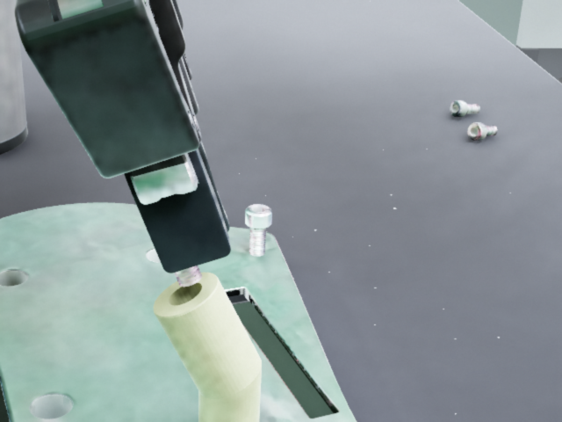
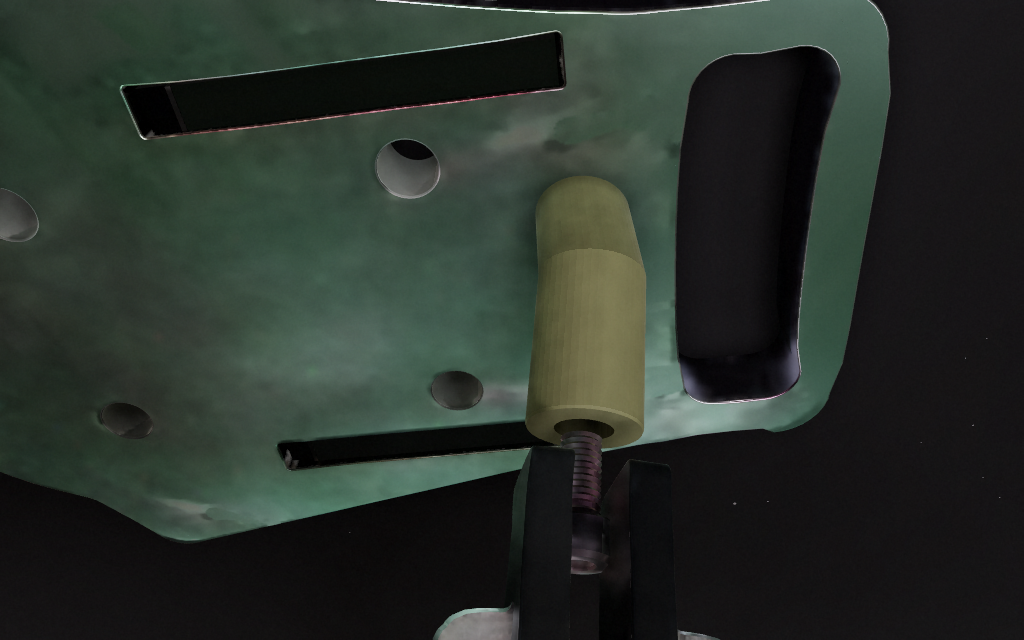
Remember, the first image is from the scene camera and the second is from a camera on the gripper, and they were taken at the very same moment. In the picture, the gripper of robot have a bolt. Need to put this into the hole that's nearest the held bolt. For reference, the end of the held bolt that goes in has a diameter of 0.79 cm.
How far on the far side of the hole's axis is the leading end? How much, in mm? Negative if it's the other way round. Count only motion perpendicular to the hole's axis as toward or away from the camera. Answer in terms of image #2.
-4
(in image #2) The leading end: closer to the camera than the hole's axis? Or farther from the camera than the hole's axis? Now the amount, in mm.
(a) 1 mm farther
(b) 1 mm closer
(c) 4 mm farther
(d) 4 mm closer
d
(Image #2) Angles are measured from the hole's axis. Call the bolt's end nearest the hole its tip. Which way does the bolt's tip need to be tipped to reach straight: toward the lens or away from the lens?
Toward the lens, by 5°.
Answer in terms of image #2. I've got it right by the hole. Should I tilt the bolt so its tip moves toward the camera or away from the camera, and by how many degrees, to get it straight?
Tip toward the camera, 5°
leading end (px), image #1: (190, 279)
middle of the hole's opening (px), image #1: (185, 293)
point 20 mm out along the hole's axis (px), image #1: (157, 243)
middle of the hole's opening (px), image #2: (583, 429)
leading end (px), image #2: (581, 439)
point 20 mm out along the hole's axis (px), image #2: (578, 533)
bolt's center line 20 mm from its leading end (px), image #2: (577, 544)
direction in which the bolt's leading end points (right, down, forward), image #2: [0.08, -0.84, 0.54]
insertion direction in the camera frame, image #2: [0.09, -0.88, 0.46]
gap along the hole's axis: 3 mm
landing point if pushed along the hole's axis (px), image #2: (582, 423)
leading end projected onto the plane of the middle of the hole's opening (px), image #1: (194, 287)
